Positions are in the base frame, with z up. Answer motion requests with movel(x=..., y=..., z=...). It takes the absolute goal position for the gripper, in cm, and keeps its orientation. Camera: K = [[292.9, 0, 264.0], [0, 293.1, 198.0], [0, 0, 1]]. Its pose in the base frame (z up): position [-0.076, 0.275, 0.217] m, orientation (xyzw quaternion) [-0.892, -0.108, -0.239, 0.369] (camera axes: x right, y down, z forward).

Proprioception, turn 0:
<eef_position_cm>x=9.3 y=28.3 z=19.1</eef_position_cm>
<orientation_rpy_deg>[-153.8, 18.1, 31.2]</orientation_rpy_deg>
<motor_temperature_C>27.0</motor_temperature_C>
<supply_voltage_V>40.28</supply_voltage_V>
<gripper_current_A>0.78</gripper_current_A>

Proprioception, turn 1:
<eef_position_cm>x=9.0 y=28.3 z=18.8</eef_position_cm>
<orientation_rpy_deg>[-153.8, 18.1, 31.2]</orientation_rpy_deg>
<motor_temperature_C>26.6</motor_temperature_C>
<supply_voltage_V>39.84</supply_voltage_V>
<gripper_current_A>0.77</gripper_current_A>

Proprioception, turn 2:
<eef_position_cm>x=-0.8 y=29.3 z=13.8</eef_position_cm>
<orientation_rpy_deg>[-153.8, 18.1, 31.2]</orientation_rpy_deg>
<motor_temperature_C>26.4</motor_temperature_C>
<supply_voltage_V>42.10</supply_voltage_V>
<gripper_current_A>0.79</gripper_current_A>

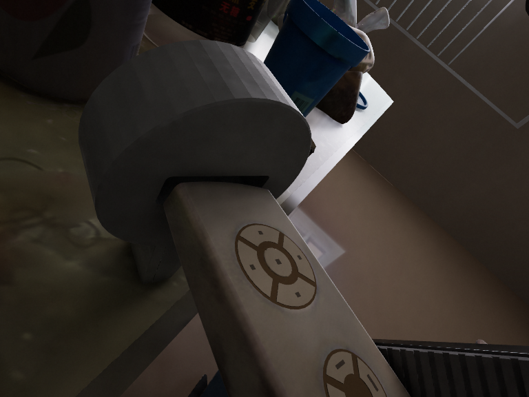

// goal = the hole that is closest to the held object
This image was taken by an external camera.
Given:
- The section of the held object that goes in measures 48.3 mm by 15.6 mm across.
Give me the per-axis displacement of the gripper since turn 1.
x=-9.8 y=1.0 z=-5.0
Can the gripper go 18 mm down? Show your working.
Now at x=-0.8 y=29.3 z=13.8
Move by x=0.0 y=0.0 z=-1.8
x: -0.8 + 0.0 = -0.8
y: 29.3 + 0.0 = 29.3
z: 13.8 - 1.8 = 12.0
=> movel(x=-0.8, y=29.3, z=12.0)
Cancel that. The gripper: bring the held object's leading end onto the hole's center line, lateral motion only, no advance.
movel(x=-0.8, y=29.3, z=13.8)
